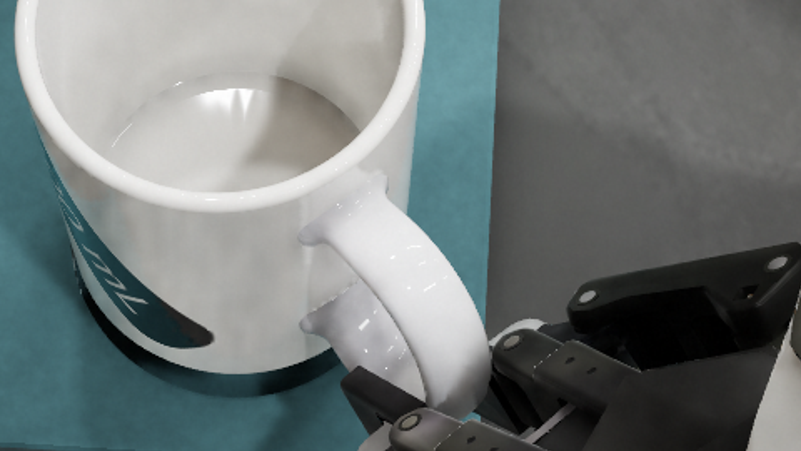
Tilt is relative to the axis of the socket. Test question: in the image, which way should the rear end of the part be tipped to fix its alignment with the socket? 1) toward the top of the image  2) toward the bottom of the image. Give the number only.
2
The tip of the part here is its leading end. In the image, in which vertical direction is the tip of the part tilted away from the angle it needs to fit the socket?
Down
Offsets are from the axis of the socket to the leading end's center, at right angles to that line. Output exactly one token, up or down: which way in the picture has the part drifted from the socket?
up
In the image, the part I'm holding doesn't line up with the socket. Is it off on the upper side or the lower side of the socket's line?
upper
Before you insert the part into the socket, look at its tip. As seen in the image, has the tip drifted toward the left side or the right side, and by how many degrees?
The right side, 2 degrees
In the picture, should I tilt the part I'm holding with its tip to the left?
Yes
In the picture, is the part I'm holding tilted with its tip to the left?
No
